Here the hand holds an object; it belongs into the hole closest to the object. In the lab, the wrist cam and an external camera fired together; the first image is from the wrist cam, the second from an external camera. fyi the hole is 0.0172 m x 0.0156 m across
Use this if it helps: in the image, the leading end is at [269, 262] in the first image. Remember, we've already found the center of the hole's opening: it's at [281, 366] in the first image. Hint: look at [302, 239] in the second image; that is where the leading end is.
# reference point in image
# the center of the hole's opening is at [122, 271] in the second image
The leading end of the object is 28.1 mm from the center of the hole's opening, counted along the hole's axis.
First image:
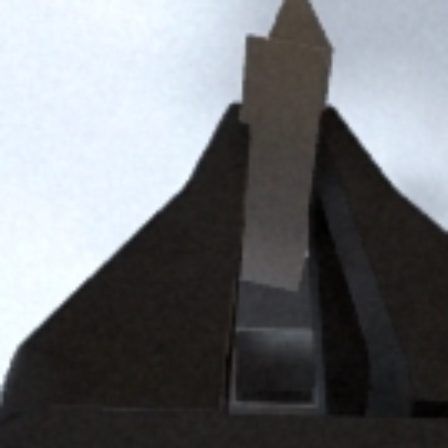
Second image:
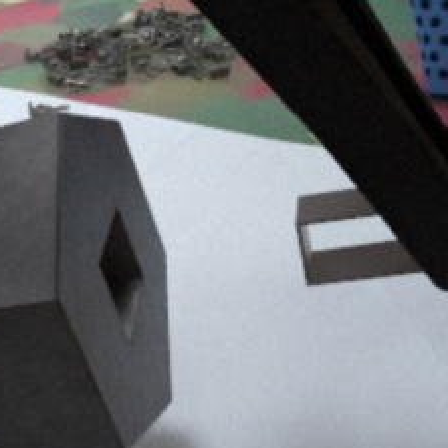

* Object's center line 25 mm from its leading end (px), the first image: [279, 158]
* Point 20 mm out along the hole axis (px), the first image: [289, 301]
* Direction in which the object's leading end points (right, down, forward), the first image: [-0.07, 0.79, 0.60]
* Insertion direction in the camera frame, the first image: [-0.07, 0.78, 0.62]
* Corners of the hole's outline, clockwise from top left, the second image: [116, 205], [143, 277], [129, 341], [98, 264]
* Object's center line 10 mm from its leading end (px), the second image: [371, 230]
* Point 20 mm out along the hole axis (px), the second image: [245, 252]
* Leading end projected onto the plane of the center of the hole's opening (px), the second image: [130, 267]
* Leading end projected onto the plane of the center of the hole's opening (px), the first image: [260, 356]

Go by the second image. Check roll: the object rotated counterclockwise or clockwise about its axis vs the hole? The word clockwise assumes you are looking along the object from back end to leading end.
Clockwise

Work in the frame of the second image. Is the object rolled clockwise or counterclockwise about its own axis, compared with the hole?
Clockwise

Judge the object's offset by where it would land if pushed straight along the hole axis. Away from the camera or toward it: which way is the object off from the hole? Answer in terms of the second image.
away

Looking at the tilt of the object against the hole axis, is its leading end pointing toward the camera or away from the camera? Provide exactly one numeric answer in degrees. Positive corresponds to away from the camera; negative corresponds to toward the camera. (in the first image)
-2

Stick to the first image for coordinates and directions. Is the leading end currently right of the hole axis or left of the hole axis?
Left
